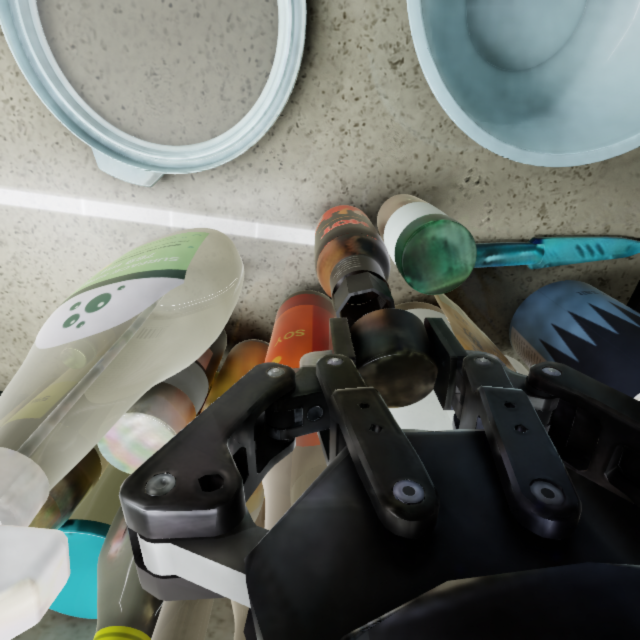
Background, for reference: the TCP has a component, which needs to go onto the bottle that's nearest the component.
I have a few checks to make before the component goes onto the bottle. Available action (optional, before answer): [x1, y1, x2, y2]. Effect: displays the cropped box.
[330, 260, 480, 410]
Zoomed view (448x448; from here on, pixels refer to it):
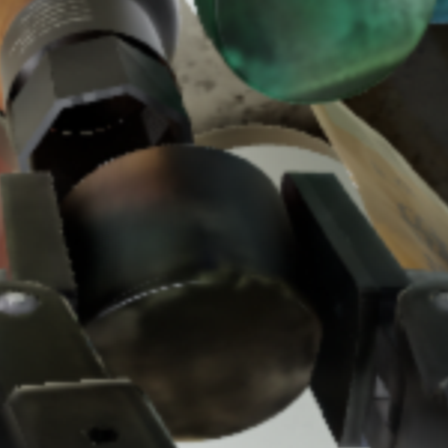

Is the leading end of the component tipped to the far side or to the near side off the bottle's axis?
near side

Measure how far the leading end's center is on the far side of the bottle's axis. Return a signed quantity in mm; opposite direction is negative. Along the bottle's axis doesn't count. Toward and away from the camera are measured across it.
6

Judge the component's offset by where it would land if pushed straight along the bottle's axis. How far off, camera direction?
6 mm too far from the camera.

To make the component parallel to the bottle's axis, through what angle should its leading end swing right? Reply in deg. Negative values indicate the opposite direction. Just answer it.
-4

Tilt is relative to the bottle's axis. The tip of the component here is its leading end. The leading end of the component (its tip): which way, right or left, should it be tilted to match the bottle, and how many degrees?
Left, 4°

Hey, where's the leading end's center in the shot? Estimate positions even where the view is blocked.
x=166, y=233

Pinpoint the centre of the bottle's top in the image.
x=109, y=169

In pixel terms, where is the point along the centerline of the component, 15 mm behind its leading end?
x=182, y=311

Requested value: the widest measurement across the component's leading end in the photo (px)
239

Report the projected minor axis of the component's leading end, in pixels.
168

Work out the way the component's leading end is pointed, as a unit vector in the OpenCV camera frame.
[-0.01, -0.66, 0.75]

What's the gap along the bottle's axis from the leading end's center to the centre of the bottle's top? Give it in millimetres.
13 mm

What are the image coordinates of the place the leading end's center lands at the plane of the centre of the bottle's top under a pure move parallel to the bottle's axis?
x=153, y=191
